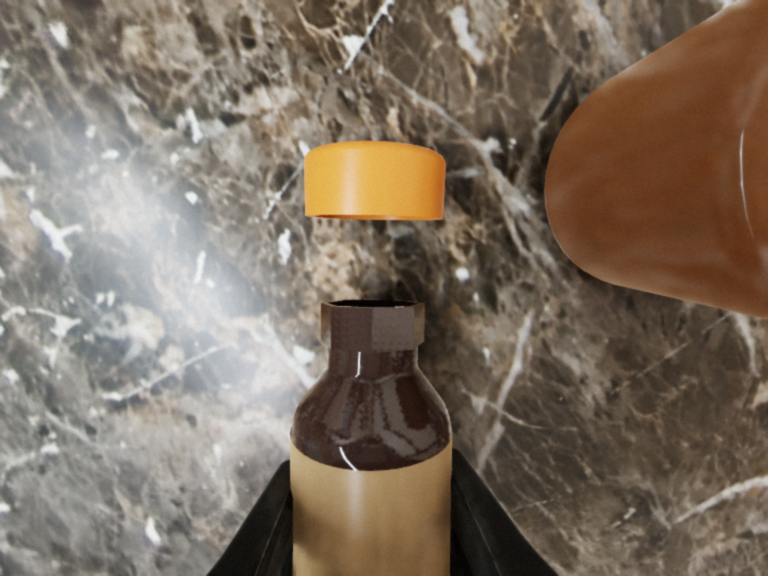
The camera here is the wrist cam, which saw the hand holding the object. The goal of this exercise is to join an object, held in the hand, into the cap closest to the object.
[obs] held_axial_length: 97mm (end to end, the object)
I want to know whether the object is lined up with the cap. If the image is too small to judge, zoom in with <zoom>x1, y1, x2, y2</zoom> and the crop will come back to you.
<zoom>120, 116, 580, 576</zoom>
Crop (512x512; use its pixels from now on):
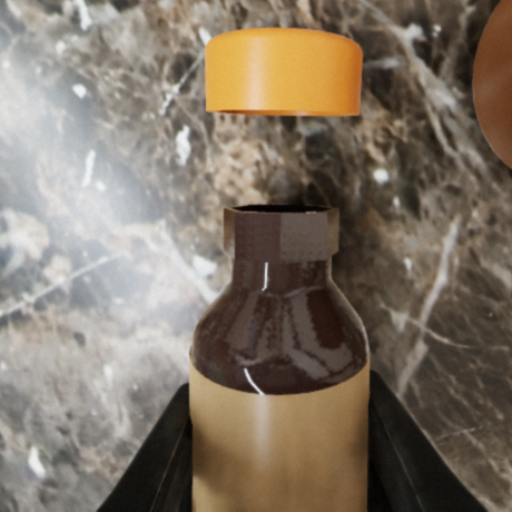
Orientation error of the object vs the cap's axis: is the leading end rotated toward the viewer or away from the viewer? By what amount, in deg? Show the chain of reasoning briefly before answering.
Leading end at [281, 208]
50 mm back along its center line: [279, 411]
If it were straight, that would be at [278, 392]
The difference has a component of 20.8 px toward the viewer
At about 2.95 px/mm, that's 20.8 / 2.95 = 7.1 mm
Its rear end leans asin(7.1 / 50) = 8° that way, so its leading end points away from the viewer
So: 8 degrees away
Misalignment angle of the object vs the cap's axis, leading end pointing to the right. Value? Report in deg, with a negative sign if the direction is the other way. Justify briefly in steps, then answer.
Leading end at [281, 208]
50 mm back along its center line: [279, 411]
If it were straight, that would be at [278, 392]
The difference has a component of 1.6 px to the right
At about 3.93 px/mm, that's 1.6 / 3.93 = 0.4 mm
Its rear end leans asin(0.4 / 50) = 0° that way
So: 0
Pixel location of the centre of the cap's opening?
[283, 113]
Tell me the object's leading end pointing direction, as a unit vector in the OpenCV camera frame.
[0.01, -1.00, -0.04]
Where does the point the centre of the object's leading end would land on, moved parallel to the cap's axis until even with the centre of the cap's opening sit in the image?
[283, 113]
